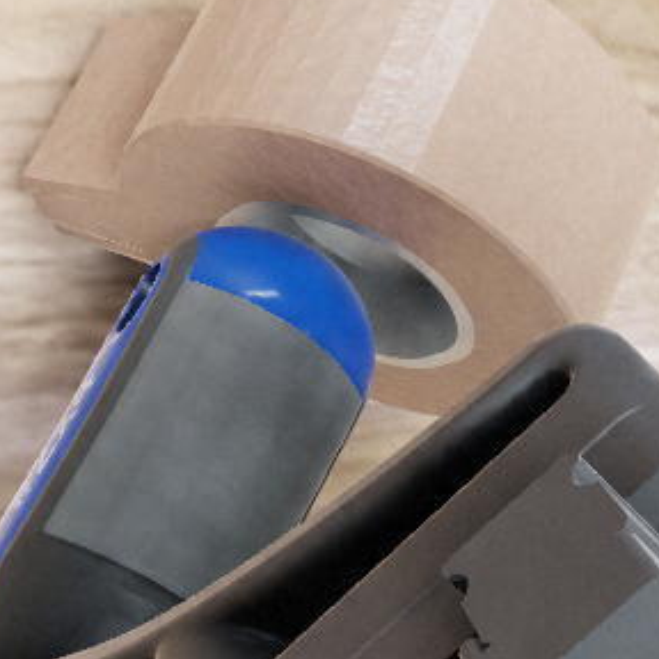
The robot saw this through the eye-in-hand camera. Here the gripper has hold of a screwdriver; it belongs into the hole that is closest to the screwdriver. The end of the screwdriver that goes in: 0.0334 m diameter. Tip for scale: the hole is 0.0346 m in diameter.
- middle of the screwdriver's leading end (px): [298, 259]
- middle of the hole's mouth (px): [343, 290]
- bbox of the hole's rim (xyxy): [231, 212, 457, 358]
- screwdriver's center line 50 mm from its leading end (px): [126, 578]
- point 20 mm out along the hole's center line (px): [285, 410]
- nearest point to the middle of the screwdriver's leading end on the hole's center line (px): [338, 299]
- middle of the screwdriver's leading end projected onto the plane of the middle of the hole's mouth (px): [303, 249]
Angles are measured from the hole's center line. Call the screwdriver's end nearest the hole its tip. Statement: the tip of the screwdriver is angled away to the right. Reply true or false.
true
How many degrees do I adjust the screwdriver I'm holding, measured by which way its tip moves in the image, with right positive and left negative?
-1.7°
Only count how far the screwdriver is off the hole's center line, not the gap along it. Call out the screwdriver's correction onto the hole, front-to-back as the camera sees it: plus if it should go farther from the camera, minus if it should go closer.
+5.8 mm
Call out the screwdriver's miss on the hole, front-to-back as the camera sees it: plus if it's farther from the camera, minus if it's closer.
-5.8 mm
